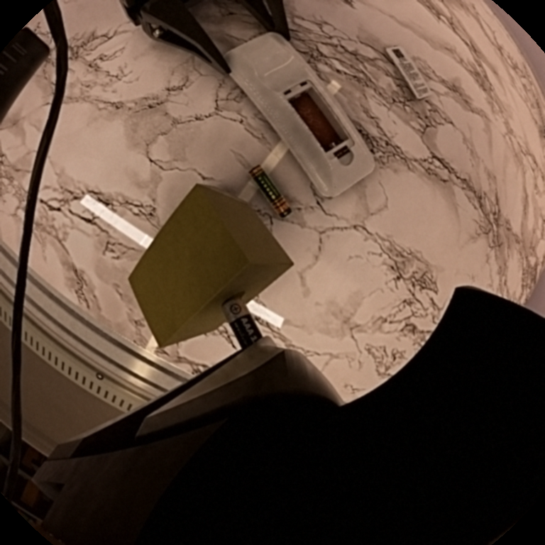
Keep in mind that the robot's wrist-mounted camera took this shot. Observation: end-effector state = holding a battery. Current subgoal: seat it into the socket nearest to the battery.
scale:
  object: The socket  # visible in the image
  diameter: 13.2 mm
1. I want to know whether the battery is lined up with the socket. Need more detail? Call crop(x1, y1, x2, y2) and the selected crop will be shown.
crop(180, 270, 280, 370)
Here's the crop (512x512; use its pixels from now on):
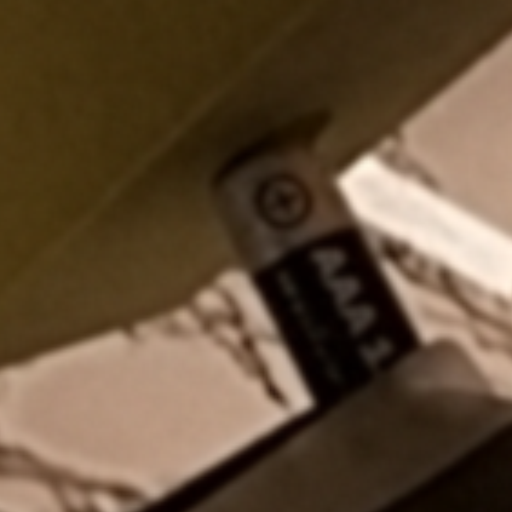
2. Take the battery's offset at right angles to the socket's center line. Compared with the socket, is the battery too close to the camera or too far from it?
Too close
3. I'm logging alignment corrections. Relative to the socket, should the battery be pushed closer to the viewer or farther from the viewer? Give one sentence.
It should be pushed farther from the viewer.
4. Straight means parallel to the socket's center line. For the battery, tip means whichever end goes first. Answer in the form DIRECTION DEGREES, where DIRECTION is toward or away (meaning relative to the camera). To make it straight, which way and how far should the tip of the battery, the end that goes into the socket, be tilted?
toward 3.3
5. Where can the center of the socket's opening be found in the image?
[271, 152]
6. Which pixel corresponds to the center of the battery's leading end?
[259, 161]
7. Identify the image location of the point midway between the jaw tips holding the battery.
[416, 438]
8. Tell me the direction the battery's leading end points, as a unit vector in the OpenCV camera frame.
[-0.48, -0.82, 0.32]
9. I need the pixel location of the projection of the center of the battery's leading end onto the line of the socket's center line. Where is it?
[285, 173]
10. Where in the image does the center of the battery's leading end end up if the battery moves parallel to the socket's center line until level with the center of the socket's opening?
[244, 137]
